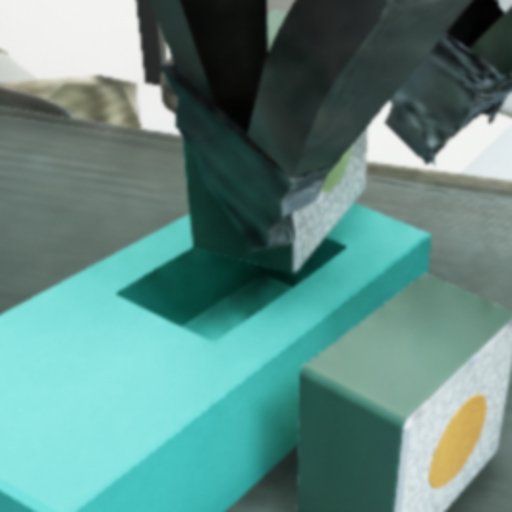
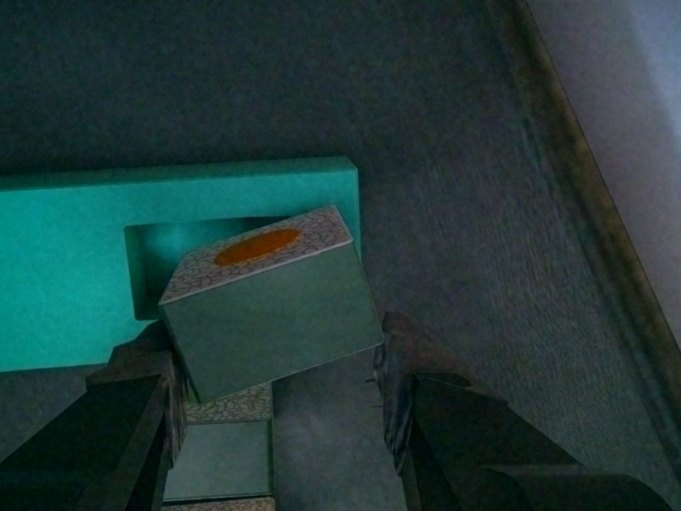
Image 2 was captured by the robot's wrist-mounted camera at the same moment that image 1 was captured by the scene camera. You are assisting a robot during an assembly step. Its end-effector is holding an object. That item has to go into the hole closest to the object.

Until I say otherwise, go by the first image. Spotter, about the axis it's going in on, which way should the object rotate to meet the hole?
Clockwise
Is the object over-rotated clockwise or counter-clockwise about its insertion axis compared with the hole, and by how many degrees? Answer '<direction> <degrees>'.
counter-clockwise 14.5
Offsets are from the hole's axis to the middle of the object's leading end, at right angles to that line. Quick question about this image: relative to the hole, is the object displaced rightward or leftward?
It's displaced rightward.
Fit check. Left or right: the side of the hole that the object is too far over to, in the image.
Right
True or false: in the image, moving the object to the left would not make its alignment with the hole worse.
True
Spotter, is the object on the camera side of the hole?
No
